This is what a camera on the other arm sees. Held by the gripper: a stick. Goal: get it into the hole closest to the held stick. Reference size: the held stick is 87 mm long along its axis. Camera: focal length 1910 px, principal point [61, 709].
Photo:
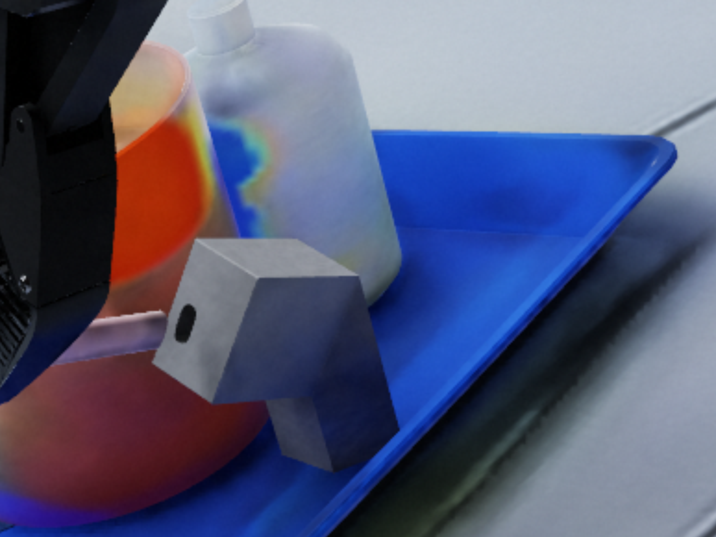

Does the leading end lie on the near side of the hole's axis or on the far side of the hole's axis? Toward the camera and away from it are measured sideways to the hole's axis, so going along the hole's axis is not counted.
Near side
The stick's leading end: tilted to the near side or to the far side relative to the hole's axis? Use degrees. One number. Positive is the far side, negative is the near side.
0
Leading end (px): [161, 329]
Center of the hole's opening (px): [185, 324]
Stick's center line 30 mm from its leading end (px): [94, 339]
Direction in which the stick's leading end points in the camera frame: [0.70, -0.23, 0.67]
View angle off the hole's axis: 41°
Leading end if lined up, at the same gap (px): [154, 325]
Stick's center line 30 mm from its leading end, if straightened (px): [94, 332]
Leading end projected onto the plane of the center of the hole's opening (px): [192, 327]
